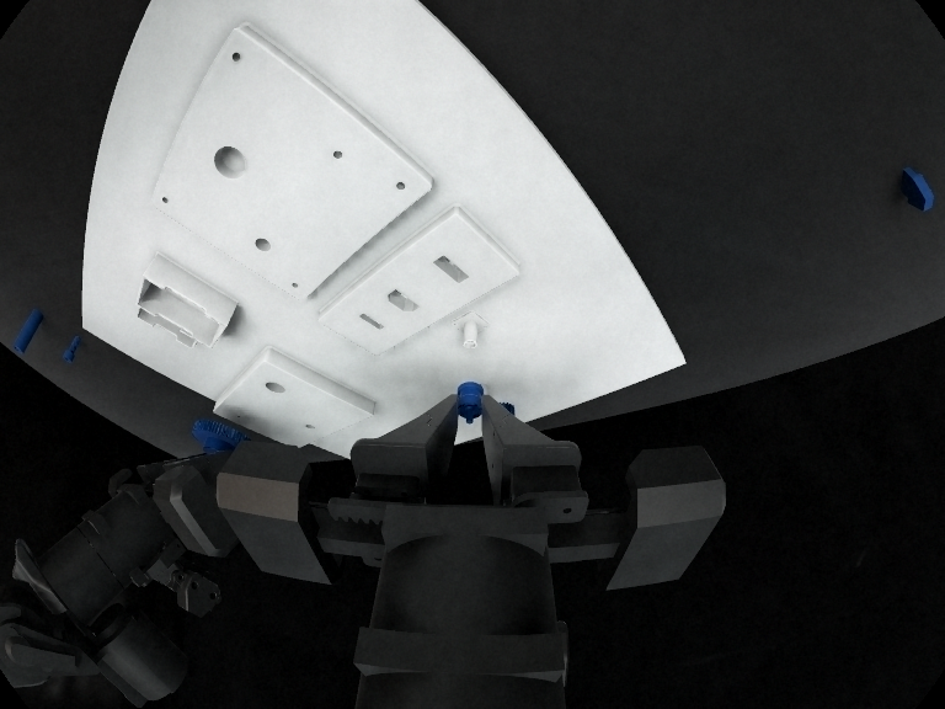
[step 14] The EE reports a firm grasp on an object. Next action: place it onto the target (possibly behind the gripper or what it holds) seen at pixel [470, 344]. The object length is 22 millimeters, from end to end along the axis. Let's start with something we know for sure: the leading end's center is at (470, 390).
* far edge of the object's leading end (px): (470, 399)
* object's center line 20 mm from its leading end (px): (469, 419)
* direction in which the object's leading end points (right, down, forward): [0.02, -0.67, 0.74]
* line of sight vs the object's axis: 47°
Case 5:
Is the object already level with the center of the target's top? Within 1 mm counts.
no
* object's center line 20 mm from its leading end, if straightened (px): (469, 423)
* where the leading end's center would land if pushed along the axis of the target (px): (471, 344)
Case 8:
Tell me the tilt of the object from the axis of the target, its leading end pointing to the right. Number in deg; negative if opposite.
1
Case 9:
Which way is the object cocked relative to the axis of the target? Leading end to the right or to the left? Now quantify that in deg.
right, 1°
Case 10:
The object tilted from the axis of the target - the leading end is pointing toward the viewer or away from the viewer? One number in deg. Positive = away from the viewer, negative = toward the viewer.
13
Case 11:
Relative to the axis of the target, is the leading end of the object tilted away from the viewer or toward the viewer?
away
